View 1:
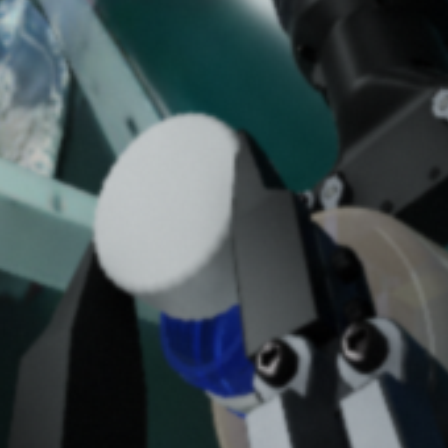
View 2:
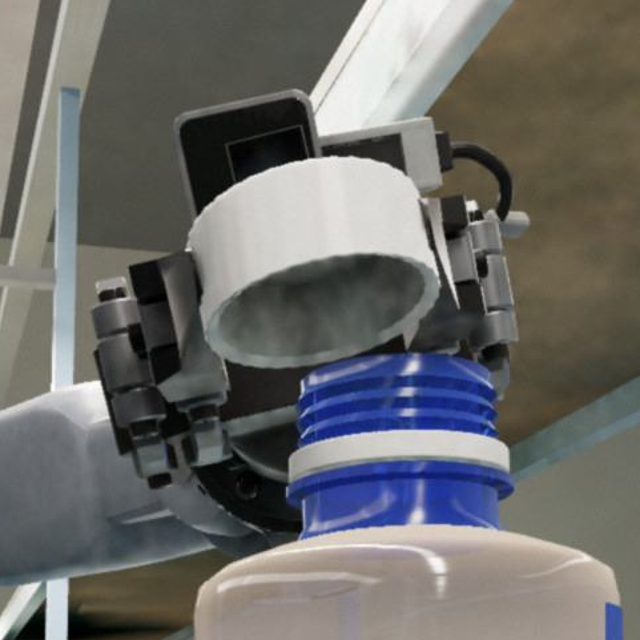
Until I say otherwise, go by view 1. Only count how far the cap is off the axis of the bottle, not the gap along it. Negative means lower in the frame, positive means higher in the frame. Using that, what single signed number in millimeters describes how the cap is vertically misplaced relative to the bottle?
+13 mm

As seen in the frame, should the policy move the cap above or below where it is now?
Below

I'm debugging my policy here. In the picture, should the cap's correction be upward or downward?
Downward

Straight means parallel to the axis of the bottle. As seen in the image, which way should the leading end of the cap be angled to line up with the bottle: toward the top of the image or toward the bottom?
top

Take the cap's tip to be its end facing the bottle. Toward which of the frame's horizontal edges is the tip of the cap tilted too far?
Toward the bottom edge

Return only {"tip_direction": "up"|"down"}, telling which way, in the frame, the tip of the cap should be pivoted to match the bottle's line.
{"tip_direction": "up"}

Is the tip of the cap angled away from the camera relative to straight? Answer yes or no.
yes

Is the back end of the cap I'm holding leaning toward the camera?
Yes.

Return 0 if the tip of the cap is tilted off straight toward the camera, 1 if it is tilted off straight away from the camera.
1

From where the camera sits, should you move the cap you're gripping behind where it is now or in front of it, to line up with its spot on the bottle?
Behind

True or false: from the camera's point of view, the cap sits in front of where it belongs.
True

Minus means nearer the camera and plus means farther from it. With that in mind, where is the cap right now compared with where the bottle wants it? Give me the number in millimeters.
-2 mm
